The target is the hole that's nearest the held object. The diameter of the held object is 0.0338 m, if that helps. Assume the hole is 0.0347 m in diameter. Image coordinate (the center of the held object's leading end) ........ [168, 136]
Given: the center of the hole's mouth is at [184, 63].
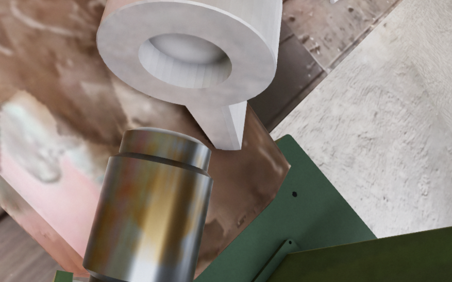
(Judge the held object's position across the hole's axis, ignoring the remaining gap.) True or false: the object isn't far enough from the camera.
True

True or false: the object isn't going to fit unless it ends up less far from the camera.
False

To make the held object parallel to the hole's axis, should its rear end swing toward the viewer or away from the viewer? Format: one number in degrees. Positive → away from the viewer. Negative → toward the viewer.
-13

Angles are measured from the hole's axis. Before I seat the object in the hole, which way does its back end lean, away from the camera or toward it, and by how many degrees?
Away from the camera, by 13 degrees.

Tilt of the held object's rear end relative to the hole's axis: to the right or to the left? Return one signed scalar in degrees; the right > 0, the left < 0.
-1

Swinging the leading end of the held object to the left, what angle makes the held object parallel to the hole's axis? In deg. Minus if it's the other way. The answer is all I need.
1
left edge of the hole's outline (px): [138, 53]
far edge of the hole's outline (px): [179, 86]
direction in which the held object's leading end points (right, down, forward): [0.21, -0.95, 0.21]

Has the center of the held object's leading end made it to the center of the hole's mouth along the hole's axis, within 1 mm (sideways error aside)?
no
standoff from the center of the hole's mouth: 32.3 mm
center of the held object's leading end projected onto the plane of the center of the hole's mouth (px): [185, 55]
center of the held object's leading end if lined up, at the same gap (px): [168, 142]
